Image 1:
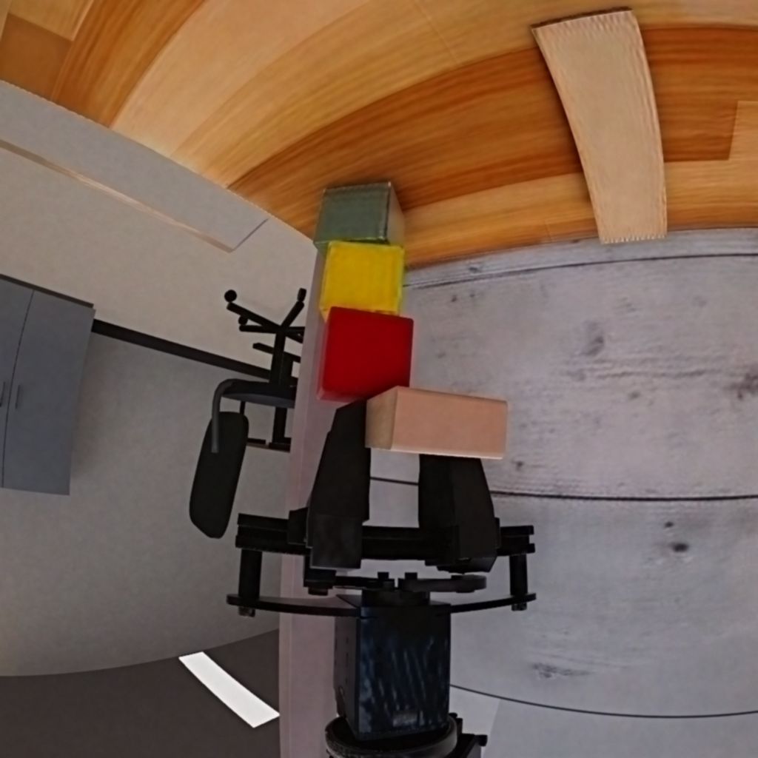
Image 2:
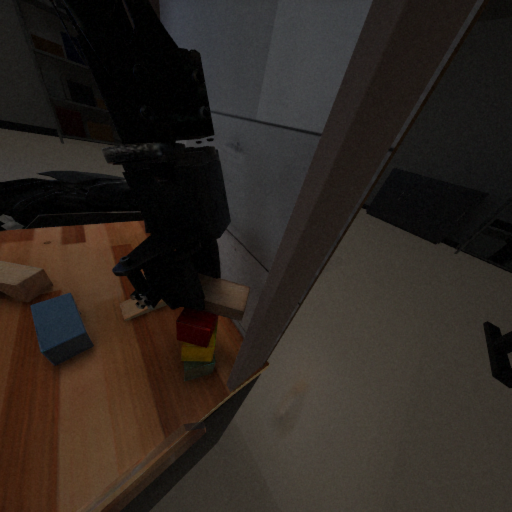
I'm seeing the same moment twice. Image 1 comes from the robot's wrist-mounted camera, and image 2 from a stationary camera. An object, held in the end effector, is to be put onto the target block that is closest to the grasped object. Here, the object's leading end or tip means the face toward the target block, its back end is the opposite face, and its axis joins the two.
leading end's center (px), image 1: [401, 407]
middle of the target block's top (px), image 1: [358, 399]
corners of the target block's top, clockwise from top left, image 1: [320, 389], [409, 400], [388, 407], [315, 399]
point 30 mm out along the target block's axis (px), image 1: [350, 482]
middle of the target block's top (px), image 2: [200, 311]
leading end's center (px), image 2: [197, 294]
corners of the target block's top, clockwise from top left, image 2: [192, 294], [221, 302], [210, 331], [175, 321]
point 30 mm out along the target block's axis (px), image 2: [202, 287]
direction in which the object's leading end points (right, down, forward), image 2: [-0.24, 0.78, 0.57]
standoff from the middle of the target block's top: 2.1 mm
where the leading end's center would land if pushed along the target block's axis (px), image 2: [197, 296]
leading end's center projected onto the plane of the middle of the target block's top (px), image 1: [401, 401]
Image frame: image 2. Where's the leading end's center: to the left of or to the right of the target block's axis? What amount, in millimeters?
3.6 mm left
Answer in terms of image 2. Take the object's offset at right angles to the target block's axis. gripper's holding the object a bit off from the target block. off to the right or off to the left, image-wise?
to the left
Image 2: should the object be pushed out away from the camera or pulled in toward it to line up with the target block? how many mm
pulled in toward the camera, 15.9 mm
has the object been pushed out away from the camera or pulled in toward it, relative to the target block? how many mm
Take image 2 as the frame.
pushed out away from the camera, 15.9 mm
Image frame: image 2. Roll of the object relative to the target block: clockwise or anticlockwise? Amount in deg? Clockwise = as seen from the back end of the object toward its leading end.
0°
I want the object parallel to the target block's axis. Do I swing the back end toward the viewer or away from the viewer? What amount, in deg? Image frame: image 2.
1° away
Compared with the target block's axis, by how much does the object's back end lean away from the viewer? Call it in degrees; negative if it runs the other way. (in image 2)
-1
